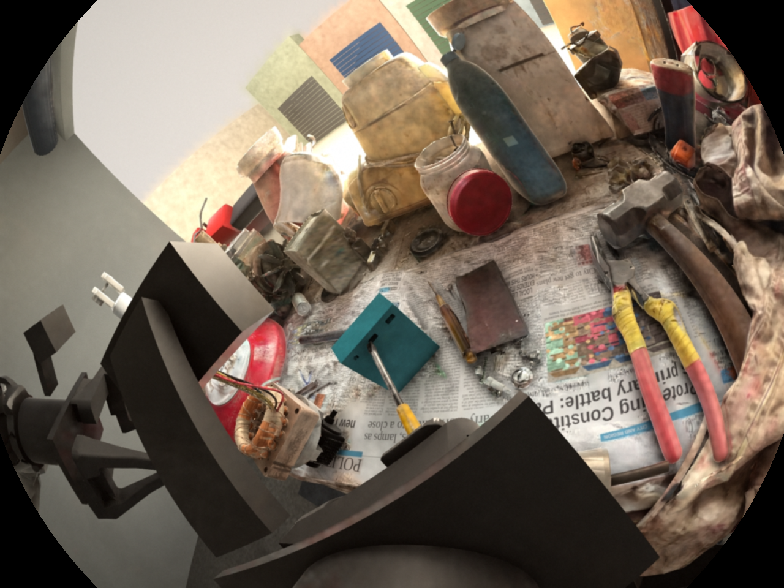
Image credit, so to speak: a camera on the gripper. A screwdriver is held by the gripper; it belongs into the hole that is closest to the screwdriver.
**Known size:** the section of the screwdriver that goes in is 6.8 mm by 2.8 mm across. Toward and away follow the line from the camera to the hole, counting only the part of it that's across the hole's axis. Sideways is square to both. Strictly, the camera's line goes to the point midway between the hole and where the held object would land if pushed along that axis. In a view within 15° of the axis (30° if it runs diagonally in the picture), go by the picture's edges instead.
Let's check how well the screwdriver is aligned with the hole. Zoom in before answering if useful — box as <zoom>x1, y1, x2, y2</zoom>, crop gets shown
<zoom>320, 290, 420, 390</zoom>
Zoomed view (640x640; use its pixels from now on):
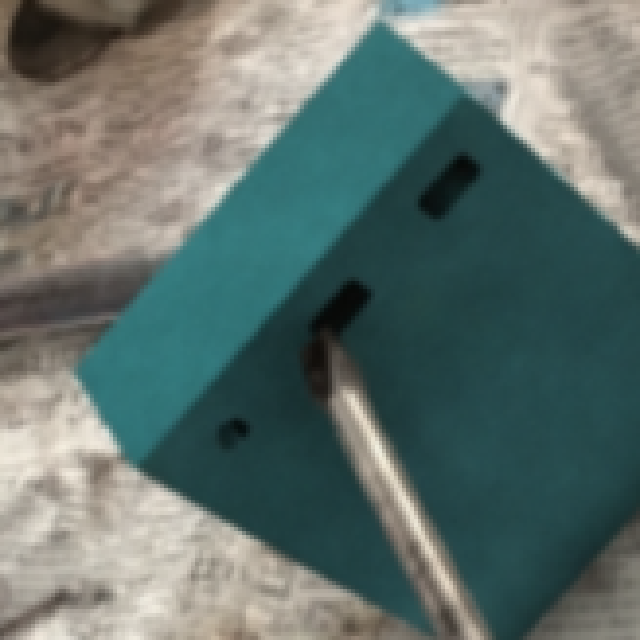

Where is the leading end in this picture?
(313, 339)

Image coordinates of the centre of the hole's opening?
(340, 311)

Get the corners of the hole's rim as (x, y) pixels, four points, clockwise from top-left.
(350, 276), (375, 294), (329, 347), (304, 329)

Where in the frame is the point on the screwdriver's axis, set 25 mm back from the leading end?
(380, 458)

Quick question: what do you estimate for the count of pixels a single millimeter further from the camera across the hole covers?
5.9

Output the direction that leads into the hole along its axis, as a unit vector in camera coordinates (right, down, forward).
[-0.48, -0.36, 0.80]

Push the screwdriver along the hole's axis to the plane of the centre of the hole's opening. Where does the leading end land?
(307, 332)

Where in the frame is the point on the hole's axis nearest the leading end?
(346, 318)

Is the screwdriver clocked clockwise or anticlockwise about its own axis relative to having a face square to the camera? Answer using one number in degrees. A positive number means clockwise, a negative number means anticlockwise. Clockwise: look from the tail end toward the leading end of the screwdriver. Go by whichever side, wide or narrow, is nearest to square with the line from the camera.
-23.4

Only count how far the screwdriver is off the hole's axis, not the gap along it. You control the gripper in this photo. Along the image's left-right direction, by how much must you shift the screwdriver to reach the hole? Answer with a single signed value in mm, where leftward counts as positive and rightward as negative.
-4.9 mm

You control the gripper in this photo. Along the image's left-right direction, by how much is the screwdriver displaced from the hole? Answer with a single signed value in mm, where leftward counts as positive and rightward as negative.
+4.9 mm

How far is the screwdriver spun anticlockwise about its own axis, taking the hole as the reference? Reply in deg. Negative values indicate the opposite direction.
+3.5

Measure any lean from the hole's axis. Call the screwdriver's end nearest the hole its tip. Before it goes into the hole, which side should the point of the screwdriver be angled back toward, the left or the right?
It should be angled back toward the left.

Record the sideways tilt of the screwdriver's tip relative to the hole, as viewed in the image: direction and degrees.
Right, 7.2°

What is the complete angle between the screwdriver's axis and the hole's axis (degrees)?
7.3
